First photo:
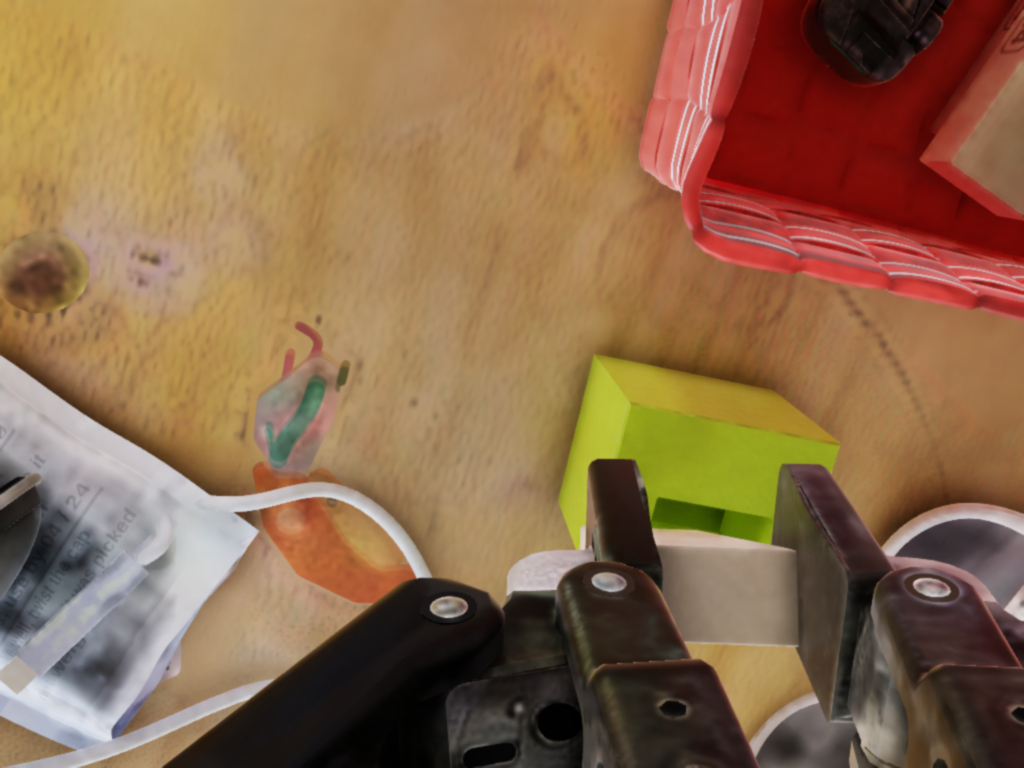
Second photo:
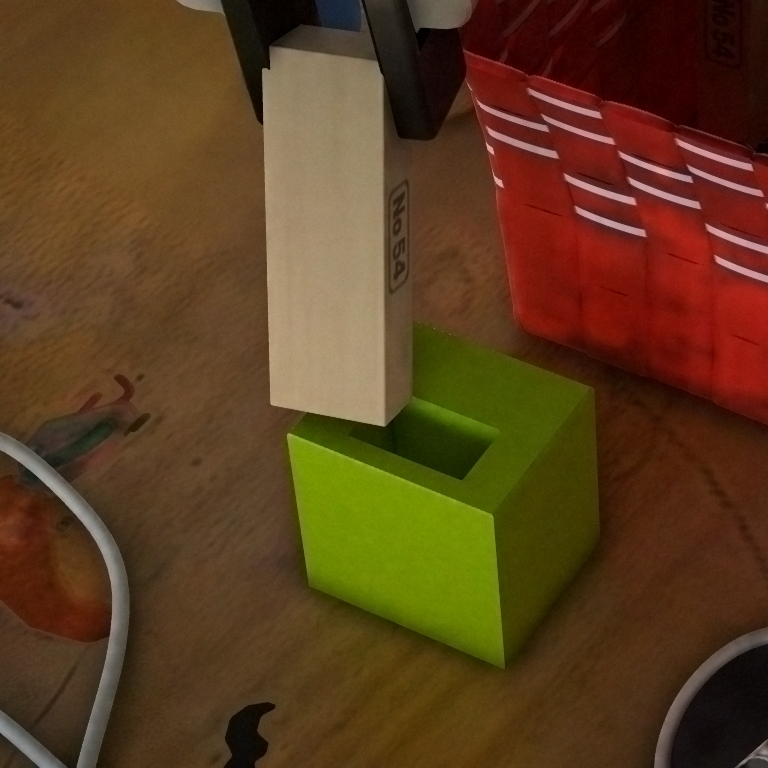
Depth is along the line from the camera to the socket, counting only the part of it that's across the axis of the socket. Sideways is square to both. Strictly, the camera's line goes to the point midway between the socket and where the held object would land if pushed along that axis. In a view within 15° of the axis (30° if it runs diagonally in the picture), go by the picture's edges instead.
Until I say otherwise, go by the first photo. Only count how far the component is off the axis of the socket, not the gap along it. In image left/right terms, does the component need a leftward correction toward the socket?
No
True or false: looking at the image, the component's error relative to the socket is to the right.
False
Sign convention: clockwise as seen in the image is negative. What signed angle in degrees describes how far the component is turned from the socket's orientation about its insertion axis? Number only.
9
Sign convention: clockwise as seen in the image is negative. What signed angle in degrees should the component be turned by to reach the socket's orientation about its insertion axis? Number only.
-9
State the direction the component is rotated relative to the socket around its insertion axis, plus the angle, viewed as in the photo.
counterclockwise, 9°
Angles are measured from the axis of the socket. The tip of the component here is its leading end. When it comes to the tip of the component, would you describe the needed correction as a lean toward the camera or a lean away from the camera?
Toward
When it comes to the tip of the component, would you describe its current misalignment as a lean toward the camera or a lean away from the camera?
Away
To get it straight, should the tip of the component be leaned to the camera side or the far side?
Lean it 18° to the camera side.
